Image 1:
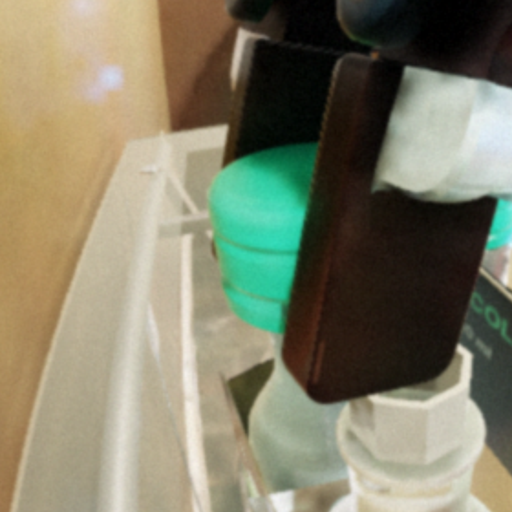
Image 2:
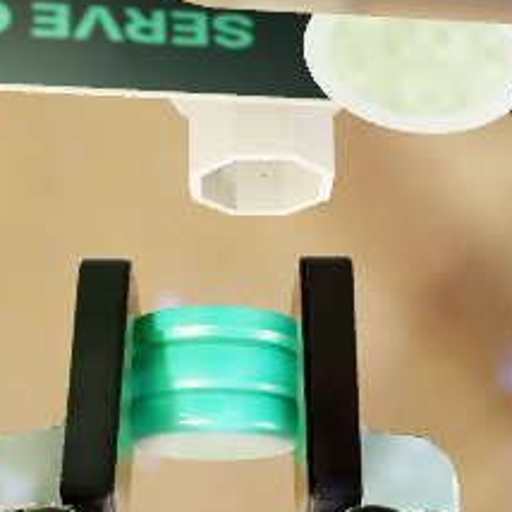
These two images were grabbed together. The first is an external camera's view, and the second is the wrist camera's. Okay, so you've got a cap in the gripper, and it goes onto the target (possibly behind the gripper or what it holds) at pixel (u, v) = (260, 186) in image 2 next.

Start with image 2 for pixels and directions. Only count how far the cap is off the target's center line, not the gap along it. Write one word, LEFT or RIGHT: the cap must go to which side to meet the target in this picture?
RIGHT
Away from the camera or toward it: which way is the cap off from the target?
away
